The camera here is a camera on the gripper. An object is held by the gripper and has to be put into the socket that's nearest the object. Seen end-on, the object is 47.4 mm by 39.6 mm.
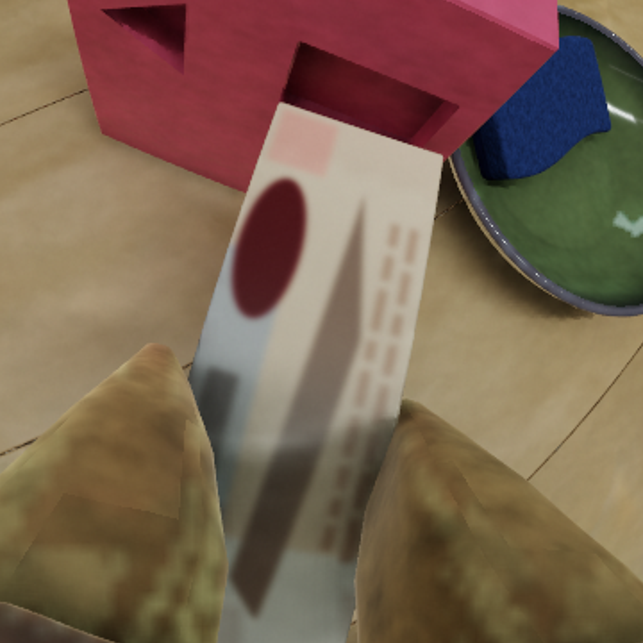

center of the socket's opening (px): (358, 111)
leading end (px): (346, 158)
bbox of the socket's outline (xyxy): [273, 40, 460, 165]
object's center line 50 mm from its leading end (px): (305, 320)
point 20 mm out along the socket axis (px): (343, 163)
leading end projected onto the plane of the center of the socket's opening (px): (361, 108)

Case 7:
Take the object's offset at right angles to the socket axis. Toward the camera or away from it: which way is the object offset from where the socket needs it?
Toward

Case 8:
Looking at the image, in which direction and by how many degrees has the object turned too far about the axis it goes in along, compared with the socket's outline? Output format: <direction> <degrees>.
counterclockwise 3

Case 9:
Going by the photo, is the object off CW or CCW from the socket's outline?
It's off 3° CCW.

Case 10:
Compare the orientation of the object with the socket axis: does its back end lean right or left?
right

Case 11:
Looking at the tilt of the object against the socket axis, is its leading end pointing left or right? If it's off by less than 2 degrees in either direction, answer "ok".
ok

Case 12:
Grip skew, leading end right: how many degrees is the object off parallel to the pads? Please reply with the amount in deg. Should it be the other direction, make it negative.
1

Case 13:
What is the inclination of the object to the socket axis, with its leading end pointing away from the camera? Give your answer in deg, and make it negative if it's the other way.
-1

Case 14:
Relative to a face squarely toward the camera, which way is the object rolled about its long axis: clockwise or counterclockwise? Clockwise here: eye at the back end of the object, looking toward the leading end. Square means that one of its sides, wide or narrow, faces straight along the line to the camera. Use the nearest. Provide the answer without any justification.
clockwise
